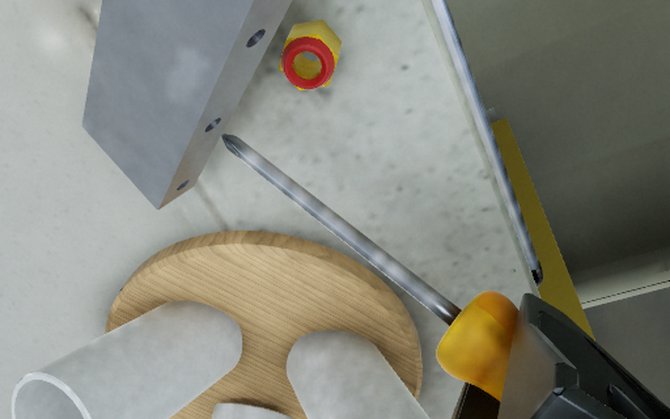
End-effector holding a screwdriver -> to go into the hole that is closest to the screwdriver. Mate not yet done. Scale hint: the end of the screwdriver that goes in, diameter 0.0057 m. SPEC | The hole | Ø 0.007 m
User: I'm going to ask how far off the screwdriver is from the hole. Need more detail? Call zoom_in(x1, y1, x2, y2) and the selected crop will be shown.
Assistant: zoom_in(170, 70, 310, 210)
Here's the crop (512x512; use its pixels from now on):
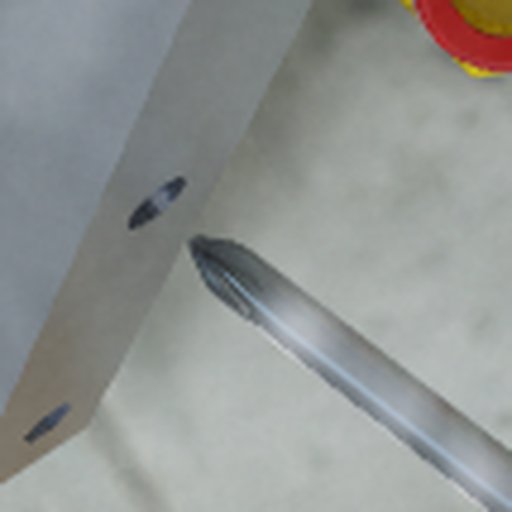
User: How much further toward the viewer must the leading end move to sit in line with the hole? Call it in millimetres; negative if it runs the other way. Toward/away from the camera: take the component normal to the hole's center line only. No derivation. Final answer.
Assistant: 7.8
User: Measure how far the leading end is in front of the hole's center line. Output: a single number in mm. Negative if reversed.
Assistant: -7.8
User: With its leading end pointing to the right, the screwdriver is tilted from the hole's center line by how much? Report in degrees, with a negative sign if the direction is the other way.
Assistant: -8
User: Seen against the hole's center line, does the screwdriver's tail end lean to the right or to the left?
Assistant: right
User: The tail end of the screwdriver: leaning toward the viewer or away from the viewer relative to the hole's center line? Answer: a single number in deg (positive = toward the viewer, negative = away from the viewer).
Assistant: 22
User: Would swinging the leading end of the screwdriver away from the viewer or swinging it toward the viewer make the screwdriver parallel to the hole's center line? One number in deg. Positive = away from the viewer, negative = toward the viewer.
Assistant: -22
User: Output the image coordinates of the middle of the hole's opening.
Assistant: [156, 203]
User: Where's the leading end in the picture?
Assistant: [191, 239]
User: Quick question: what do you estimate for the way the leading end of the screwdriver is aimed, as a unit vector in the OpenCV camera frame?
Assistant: [-0.73, -0.56, 0.39]
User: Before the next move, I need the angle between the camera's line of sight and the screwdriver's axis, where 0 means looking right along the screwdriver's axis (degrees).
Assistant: 54
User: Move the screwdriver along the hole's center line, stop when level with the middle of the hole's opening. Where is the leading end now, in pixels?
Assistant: [172, 219]
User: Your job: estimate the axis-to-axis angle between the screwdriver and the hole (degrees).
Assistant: 23
